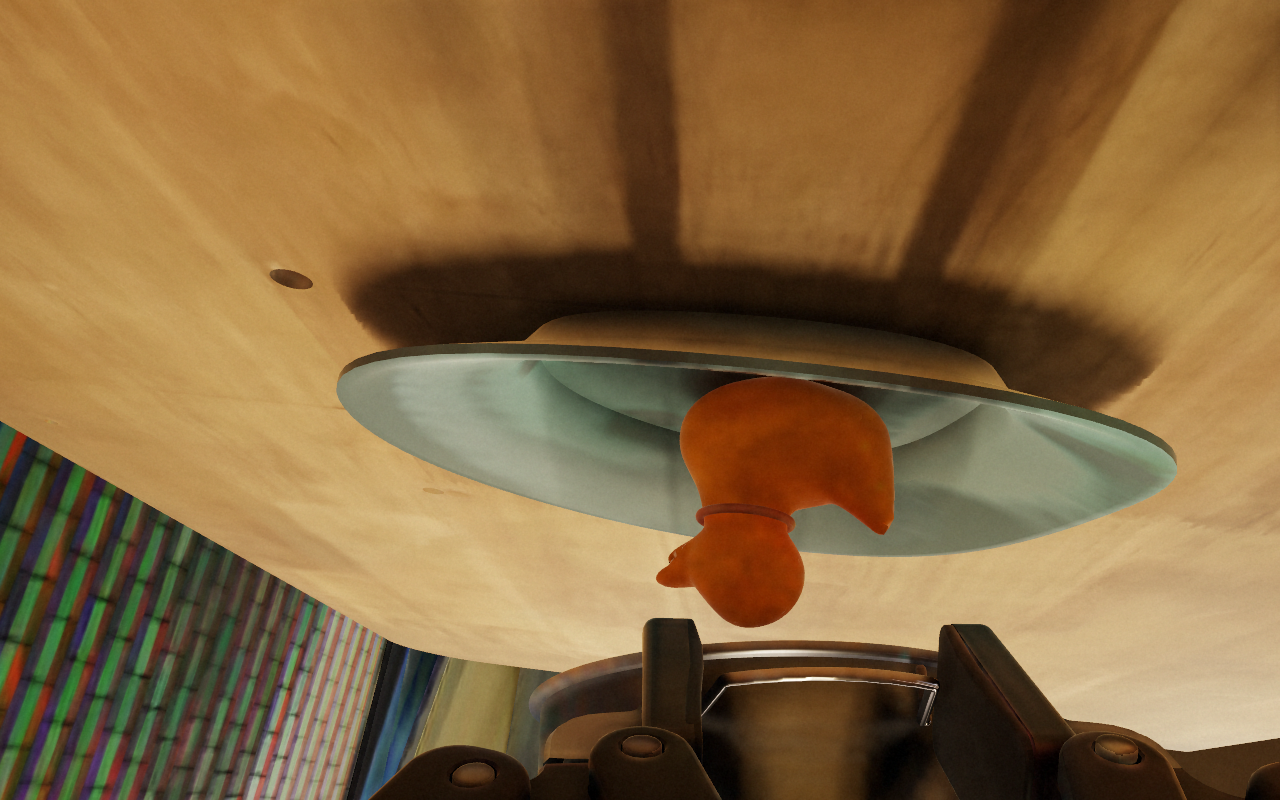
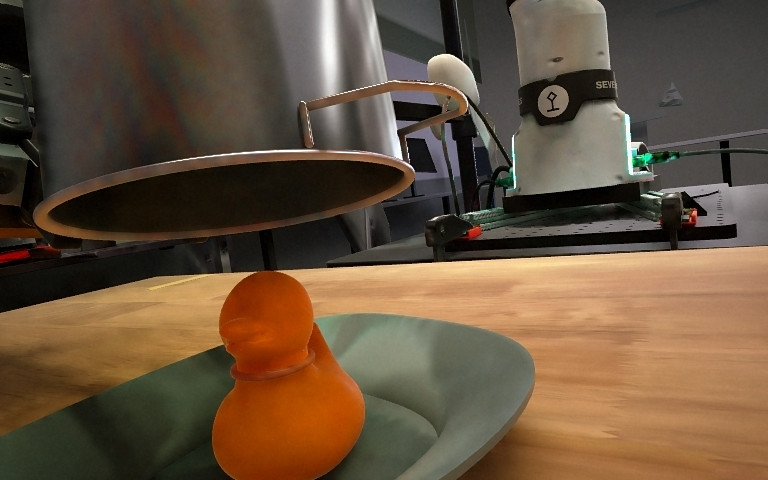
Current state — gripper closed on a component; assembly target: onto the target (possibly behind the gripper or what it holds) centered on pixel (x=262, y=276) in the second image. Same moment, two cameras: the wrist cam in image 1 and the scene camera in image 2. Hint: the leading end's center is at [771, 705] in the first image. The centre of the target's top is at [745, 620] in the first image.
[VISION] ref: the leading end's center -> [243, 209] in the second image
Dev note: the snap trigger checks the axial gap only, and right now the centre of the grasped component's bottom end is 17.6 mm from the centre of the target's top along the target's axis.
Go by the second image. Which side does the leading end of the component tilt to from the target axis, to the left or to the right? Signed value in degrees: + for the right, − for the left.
-1
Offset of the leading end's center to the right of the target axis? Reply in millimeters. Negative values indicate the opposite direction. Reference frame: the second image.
-2
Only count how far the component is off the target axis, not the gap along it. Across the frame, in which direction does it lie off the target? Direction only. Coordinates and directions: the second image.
left
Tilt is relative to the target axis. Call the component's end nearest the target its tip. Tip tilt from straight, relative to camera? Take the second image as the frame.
10° toward the camera.
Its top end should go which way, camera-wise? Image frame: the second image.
Toward the camera.
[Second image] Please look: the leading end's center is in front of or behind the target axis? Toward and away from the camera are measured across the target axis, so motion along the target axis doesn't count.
Behind
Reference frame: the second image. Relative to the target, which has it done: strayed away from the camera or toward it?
away
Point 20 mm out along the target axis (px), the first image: [736, 717]
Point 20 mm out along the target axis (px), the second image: [249, 198]
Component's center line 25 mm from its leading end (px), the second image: [230, 122]
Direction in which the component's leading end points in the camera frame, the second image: [0.17, 0.98, -0.08]
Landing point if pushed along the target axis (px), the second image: [253, 272]
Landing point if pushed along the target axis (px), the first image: [779, 616]
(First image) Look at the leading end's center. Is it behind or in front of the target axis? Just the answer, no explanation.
In front
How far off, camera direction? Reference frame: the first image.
10 mm too close to the camera.
